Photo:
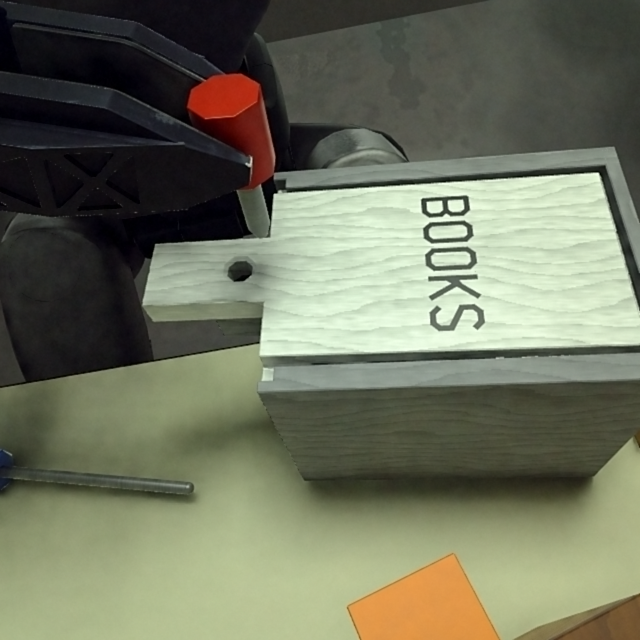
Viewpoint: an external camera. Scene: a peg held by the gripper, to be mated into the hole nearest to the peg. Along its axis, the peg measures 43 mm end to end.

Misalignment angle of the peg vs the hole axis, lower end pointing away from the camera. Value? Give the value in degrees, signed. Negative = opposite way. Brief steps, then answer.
If it were straight, the peg would be seen about 41° from end-on
It's seen about 44° from end-on
Its back end leans 44 - 41 = 3° further from the camera, so its lower end points nearer to the camera
Answer: -3
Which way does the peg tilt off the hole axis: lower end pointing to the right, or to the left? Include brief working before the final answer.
Lower end at (261, 234)
30 mm back along its center line: (237, 145)
If it were straight, that would be at (234, 151)
The difference has a component of 5.0 px to the right
At about 4.41 px/mm, that's 5.0 / 4.41 = 1.1 mm
Its back end leans asin(1.1 / 30) = 2° that way, so its lower end points to the left
Answer: Left
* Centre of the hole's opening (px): (239, 269)
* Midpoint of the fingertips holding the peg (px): (252, 146)
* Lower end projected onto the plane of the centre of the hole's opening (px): (269, 258)
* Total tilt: 4°
